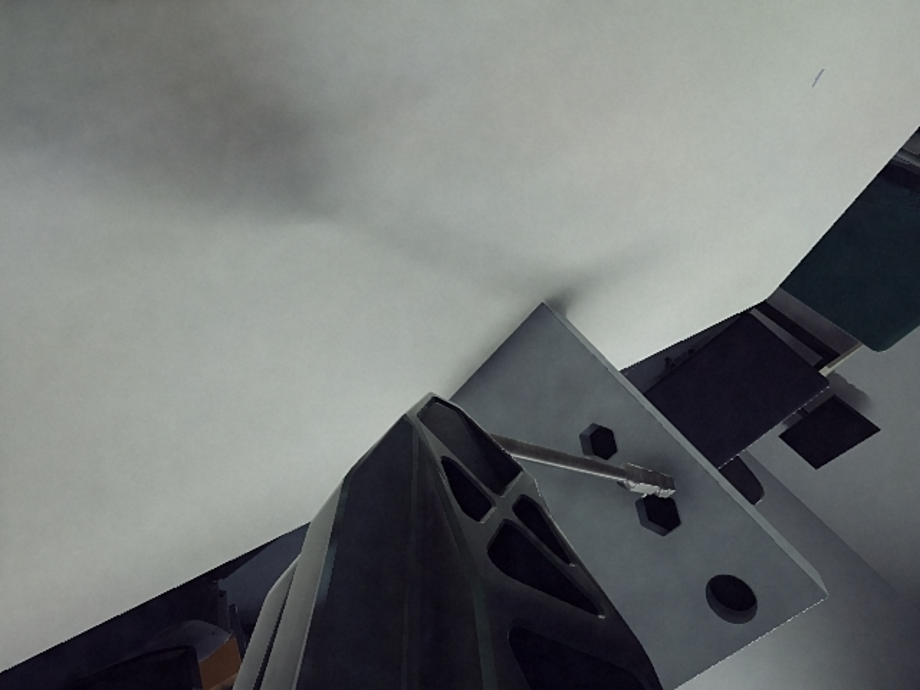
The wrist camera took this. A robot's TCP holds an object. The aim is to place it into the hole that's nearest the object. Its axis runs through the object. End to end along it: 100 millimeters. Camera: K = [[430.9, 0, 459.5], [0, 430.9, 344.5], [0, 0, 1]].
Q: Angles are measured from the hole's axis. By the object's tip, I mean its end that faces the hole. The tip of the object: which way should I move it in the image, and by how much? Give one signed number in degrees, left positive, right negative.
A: 10°
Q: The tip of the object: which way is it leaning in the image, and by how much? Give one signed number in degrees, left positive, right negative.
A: -10°
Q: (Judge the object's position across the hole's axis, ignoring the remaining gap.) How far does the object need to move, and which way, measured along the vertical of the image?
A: 8.3 mm toward the bottom
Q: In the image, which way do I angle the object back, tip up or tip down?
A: Tip up
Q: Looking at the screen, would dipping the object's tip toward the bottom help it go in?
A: No
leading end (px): [664, 485]
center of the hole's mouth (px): [657, 512]
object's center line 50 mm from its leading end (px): [578, 464]
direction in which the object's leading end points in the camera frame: [0.69, 0.31, 0.65]
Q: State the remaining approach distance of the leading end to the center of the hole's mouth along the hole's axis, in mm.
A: Can't tell exactly from nearly end-on: about 0 to 11 mm. A side view would help.
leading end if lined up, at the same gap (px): [655, 513]
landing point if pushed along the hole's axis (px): [666, 484]
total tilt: 14 degrees
